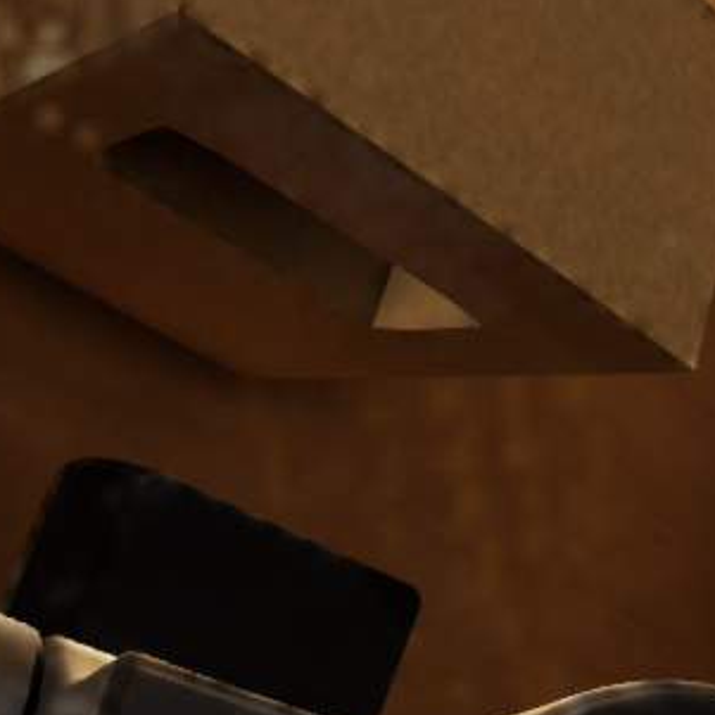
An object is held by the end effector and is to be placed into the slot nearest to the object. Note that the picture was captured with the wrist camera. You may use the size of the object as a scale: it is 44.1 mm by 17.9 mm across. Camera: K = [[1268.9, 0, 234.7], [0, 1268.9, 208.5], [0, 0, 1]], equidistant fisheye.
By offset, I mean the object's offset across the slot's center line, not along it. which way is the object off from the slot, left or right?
right

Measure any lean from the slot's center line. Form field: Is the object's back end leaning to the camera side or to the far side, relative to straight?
The back end leans 3° to the far side.

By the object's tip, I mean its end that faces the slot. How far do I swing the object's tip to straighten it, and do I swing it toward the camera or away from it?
3°, away from the camera
